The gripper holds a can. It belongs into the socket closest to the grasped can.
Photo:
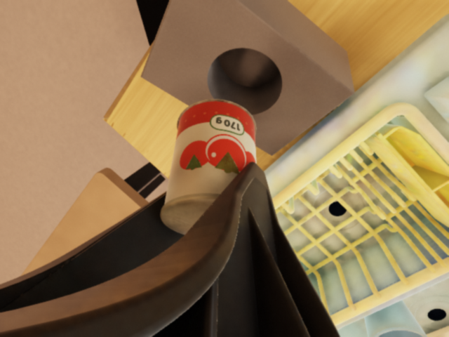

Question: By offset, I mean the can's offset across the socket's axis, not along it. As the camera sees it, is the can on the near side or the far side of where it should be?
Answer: the far side

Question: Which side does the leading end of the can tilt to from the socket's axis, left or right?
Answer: Left

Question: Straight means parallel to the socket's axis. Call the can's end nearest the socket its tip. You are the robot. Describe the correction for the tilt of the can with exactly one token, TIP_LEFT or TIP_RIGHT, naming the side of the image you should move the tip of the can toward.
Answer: TIP_RIGHT

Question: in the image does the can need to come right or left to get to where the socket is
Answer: right

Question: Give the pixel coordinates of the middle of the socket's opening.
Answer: (243, 85)

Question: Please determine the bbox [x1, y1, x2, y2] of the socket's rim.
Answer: [207, 48, 282, 115]

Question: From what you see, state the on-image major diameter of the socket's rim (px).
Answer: 76 px

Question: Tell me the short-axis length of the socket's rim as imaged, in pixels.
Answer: 66 px

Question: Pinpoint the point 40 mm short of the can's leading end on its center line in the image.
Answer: (213, 188)

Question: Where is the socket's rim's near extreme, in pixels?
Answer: (255, 49)

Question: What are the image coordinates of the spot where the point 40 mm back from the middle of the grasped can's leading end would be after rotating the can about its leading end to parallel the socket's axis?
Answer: (199, 184)

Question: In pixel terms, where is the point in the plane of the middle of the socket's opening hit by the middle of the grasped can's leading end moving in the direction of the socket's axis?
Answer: (227, 95)

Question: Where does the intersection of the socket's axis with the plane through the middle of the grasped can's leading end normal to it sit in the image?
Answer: (234, 120)
